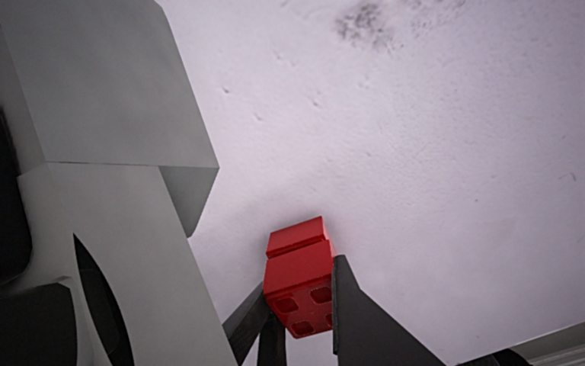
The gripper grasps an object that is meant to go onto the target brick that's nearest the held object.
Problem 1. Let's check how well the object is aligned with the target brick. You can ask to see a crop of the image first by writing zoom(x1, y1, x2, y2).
zoom(230, 200, 360, 330)
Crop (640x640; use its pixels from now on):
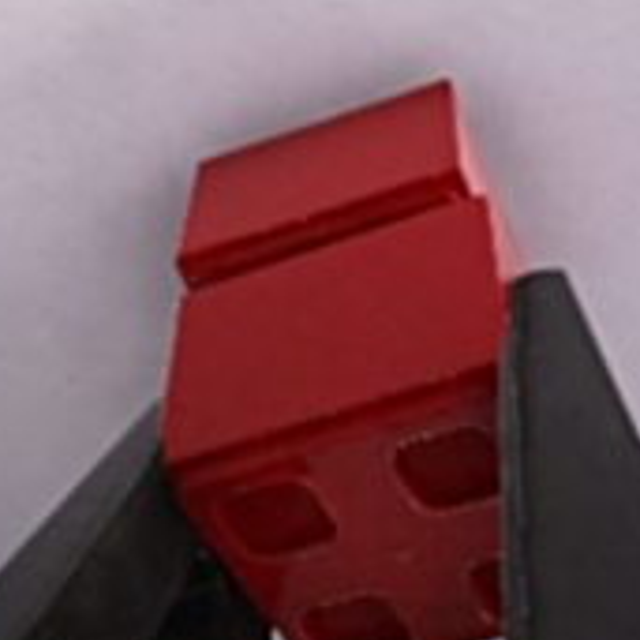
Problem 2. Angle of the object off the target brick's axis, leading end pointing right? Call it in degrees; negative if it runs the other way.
-1
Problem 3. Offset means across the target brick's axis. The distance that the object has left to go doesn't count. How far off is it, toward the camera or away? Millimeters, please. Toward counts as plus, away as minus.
+4.1 mm
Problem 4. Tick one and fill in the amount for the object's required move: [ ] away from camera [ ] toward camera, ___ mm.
Away from camera, 4.1 mm
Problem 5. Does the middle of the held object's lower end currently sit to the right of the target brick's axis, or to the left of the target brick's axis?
Right
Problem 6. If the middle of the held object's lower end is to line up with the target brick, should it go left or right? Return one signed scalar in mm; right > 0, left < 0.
-2.5
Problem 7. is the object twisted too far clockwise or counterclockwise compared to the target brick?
counterclockwise
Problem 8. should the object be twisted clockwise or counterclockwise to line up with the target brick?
clockwise
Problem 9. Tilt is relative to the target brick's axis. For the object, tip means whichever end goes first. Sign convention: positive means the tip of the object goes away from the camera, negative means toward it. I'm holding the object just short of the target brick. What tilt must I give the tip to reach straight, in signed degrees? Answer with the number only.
8
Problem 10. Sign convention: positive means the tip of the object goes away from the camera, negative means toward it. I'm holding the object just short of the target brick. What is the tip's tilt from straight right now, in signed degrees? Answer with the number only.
-8
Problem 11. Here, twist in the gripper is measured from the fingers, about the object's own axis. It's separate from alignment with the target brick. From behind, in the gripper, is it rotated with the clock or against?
against
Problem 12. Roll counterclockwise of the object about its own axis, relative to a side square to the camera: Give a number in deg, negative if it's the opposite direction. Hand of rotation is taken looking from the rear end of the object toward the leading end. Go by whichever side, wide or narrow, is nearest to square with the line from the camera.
+22
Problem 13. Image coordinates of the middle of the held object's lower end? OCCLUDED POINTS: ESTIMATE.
(394, 357)
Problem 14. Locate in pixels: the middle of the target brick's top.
(369, 347)
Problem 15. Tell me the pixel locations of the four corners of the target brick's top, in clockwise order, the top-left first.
(184, 276), (453, 190), (548, 415), (292, 489)
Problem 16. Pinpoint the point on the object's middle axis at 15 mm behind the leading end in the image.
(400, 491)
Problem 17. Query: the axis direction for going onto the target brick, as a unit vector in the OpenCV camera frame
[0.05, -0.35, 0.94]
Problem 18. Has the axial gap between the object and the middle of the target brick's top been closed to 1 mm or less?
No
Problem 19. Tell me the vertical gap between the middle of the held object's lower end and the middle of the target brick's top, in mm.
6.7
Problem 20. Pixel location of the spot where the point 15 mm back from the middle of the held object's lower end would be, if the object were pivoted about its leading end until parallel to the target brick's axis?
(396, 472)
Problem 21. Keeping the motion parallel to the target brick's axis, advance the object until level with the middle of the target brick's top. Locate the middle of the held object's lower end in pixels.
(393, 313)
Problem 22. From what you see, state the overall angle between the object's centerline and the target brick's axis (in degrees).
9
